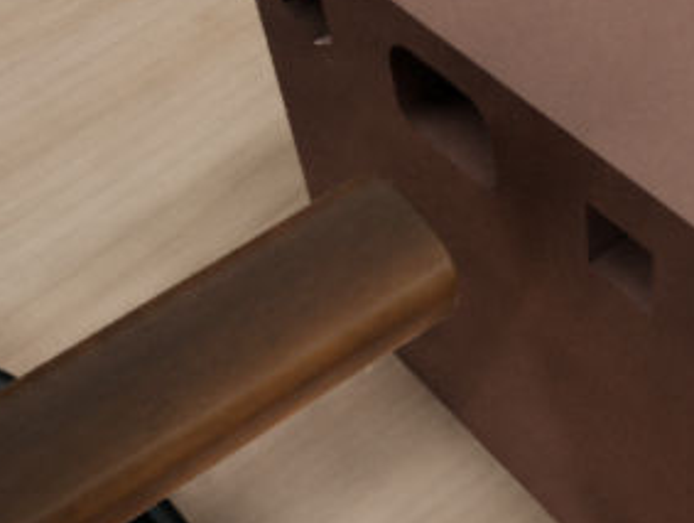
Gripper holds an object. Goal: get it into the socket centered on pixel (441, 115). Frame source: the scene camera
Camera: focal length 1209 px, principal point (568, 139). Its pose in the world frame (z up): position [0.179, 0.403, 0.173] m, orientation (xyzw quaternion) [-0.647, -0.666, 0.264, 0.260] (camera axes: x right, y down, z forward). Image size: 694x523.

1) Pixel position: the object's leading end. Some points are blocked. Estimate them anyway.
(421, 233)

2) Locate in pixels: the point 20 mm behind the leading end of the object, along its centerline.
(254, 338)

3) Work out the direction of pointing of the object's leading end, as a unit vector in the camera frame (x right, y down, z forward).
[0.75, -0.47, 0.46]

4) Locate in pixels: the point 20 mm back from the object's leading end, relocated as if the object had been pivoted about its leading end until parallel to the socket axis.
(254, 339)

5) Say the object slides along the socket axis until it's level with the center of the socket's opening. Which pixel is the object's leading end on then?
(509, 178)

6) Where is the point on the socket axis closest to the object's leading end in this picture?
(354, 166)

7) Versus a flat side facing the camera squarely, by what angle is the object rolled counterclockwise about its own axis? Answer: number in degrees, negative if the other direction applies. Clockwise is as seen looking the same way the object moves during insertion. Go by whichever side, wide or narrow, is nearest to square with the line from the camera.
22

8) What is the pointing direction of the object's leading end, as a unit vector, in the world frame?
[-0.68, 0.74, 0.00]

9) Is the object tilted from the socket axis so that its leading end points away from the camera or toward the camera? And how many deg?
0°

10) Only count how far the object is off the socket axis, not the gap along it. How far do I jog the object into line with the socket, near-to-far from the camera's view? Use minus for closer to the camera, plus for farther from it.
+7.2 mm

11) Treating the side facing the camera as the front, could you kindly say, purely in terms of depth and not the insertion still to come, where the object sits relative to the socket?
In front of it

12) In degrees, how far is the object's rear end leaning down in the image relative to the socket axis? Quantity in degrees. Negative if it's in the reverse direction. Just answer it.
0

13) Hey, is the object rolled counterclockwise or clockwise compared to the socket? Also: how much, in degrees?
17° clockwise

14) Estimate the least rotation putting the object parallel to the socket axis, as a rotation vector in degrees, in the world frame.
[0, 0, 0]
